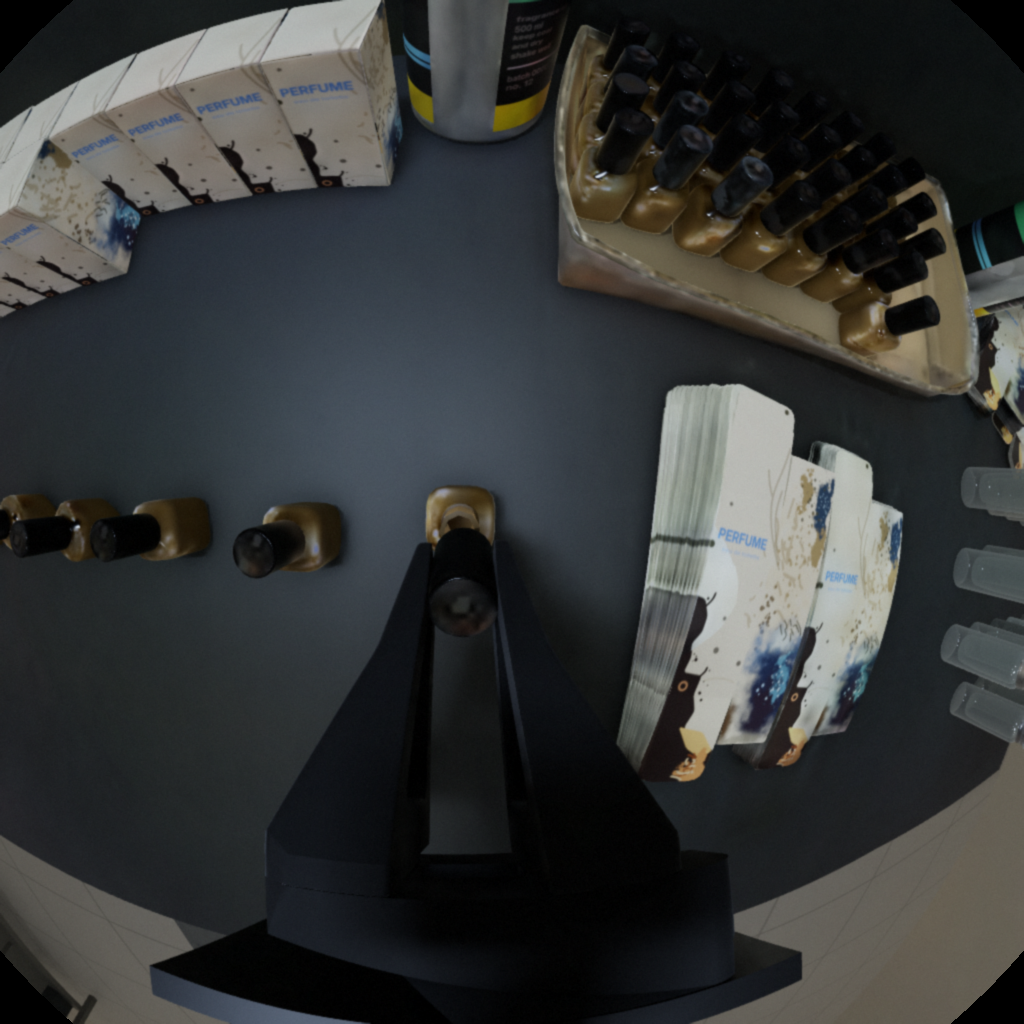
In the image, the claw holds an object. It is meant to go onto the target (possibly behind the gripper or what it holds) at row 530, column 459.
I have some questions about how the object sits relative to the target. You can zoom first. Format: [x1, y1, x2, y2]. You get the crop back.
[400, 490, 540, 630]
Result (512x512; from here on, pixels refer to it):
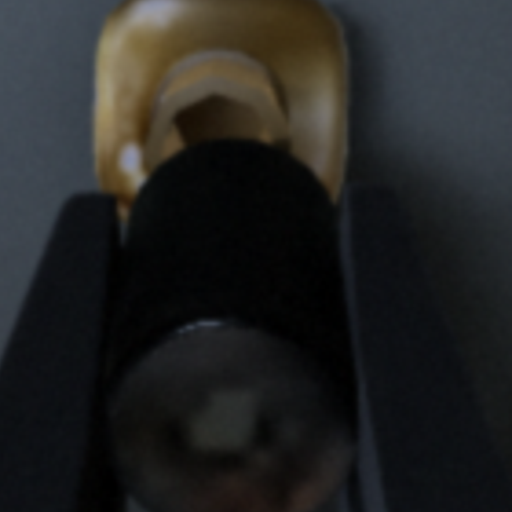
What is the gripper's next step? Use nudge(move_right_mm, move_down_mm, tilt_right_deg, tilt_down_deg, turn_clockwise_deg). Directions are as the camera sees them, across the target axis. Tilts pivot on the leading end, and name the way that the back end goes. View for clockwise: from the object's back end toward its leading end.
nudge(-1.3, -5.1, 0, -14, 0)
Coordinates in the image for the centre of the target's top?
(216, 149)
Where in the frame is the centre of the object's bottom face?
(233, 233)
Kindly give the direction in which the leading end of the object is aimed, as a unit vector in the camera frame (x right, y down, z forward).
[-0.09, -0.31, 0.95]
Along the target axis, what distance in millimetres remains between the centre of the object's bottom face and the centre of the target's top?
Can't tell exactly from nearly end-on: probably 4 to 19 mm. A look from the side would settle it.
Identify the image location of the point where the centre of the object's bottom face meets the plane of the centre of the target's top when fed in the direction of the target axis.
(233, 212)
